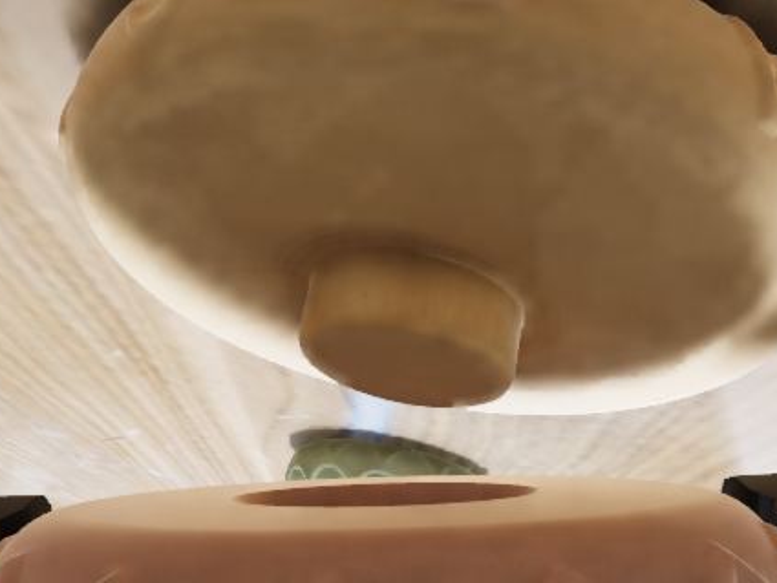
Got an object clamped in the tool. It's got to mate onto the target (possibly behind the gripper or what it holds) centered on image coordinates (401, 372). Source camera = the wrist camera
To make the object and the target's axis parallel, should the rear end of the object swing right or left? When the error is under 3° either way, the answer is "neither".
left
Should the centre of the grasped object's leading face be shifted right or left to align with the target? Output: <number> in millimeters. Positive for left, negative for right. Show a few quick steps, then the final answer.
Leading end at (385, 492), target at (401, 372)
Gap along the axis ≈ 13.0 mm
Pushed straight on, it lands at (406, 374)
Its miss has a component of 4.3 px right
Scale that way ≈ 8.55 px/mm
Offset = 4.3 / 8.55 = 0.5 mm
Answer: 0.5
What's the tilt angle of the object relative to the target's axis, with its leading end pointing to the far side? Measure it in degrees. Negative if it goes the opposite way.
-15
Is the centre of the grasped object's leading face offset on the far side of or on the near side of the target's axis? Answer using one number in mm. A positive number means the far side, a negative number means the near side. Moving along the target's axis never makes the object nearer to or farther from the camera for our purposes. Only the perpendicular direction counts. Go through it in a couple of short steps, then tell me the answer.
Leading end at (385, 492), target at (401, 372)
Gap along the axis ≈ 13.0 mm
Pushed straight on, it lands at (406, 374)
Its miss has a component of 0.6 px to the far side
Scale that way ≈ 2.94 px/mm
Offset = 0.6 / 2.94 = 0.2 mm
Answer: 0.2
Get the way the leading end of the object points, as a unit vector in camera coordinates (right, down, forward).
[-0.03, -0.92, 0.38]
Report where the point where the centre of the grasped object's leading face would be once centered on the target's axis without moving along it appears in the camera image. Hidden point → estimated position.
(380, 491)
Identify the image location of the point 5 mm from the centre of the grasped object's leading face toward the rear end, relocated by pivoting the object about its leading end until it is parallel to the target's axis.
(376, 544)
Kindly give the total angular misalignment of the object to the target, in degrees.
19°
